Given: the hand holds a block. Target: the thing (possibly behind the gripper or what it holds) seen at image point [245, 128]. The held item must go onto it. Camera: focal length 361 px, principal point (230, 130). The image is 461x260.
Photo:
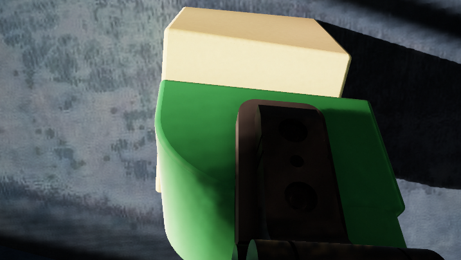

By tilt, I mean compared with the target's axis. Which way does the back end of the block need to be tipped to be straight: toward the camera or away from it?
The back end needs to be tipped toward the camera.

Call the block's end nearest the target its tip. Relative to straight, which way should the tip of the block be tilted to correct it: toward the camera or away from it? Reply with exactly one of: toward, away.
away

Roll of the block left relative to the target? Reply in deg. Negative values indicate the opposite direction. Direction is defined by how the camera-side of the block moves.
1

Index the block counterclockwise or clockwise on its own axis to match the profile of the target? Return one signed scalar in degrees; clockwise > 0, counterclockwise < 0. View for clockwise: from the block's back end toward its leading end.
1

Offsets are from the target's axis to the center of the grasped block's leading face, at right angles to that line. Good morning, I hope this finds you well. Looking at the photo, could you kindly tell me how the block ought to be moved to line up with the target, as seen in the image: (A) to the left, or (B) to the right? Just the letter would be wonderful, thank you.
A

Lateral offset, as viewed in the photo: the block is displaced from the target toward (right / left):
Right

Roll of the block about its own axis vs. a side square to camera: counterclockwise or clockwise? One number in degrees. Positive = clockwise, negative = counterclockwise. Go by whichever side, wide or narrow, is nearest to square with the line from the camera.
11
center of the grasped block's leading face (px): (252, 152)
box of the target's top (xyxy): [154, 27, 355, 207]
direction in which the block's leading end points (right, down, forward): [-0.01, -0.78, 0.62]
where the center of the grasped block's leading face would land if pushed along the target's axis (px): (249, 129)
